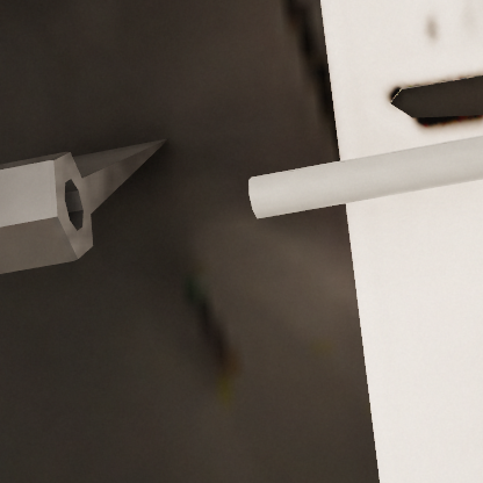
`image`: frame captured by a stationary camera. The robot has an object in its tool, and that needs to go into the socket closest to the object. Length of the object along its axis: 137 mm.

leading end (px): [254, 197]
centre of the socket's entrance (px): [74, 204]
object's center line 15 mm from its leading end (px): [393, 173]
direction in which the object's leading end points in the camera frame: [-0.96, 0.15, 0.23]
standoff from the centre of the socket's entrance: 0.023 m
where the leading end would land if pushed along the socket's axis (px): [53, 234]
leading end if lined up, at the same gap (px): [261, 170]
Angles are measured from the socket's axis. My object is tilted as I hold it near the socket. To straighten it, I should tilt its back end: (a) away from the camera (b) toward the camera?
a
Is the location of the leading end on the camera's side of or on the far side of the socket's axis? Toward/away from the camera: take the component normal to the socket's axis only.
camera's side
